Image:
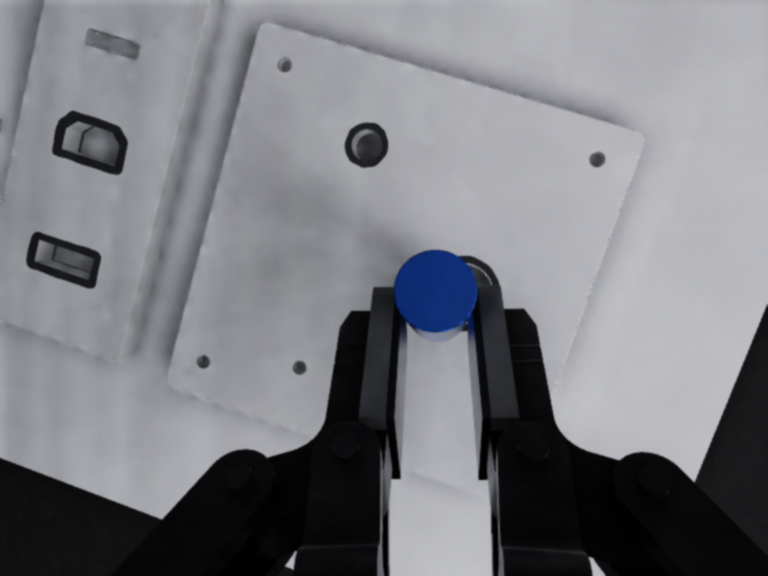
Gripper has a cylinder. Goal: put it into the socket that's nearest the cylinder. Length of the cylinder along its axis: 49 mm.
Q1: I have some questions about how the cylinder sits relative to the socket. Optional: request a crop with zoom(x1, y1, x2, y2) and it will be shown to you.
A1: zoom(320, 210, 570, 460)
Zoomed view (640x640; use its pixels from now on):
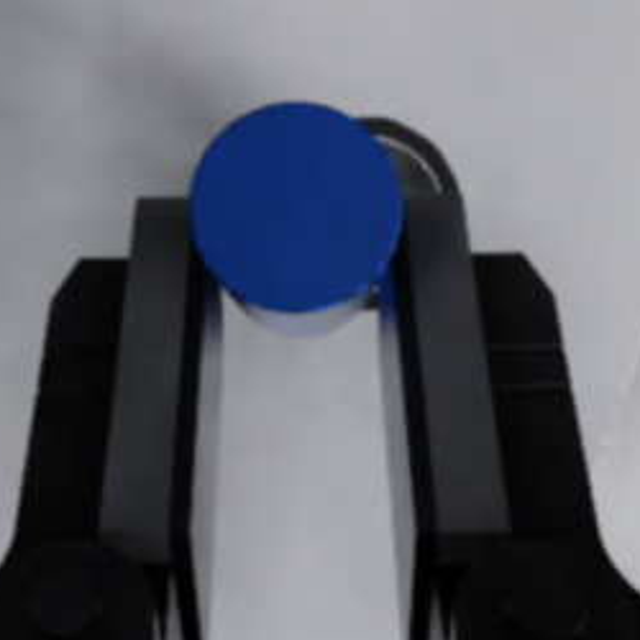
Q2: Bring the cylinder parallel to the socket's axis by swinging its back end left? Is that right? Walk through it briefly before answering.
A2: Leading end at (301, 262)
30 mm back along its center line: (297, 232)
If it were straight, that would be at (283, 311)
The difference has a component of 13.4 px right
At about 11.58 px/mm, that's 13.4 / 11.58 = 1.2 mm
Its back end leans asin(1.2 / 30) = 2° that way, so its leading end points left
Answer: Yes
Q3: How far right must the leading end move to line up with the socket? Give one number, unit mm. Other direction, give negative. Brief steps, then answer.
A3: Leading end at (301, 262), socket at (363, 213)
Gap along the axis ≈ 9.0 mm
Pushed straight in, it lands at (305, 250)
Its miss has a component of 57.3 px left
Scale that way ≈ 9.13 px/mm
Offset = 57.3 / 9.13 = 6.3 mm
Answer: 6.3
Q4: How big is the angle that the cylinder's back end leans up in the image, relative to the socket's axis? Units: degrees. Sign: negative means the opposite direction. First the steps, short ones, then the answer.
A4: Leading end at (301, 262)
30 mm back along its center line: (297, 232)
If it were straight, that would be at (283, 311)
The difference has a component of 78.0 px up in the image
At about 11.44 px/mm, that's 78.0 / 11.44 = 6.8 mm
Its back end leans asin(6.8 / 30) = 13° that way, so its leading end points down in the image
Answer: 13
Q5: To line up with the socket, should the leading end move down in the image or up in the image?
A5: Up
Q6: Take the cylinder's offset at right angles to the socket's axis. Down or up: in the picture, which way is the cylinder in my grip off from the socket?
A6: down
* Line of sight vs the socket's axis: 7°
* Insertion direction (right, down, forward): [0.14, -0.10, 0.99]
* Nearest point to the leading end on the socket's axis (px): (362, 223)
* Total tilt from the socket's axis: 13°
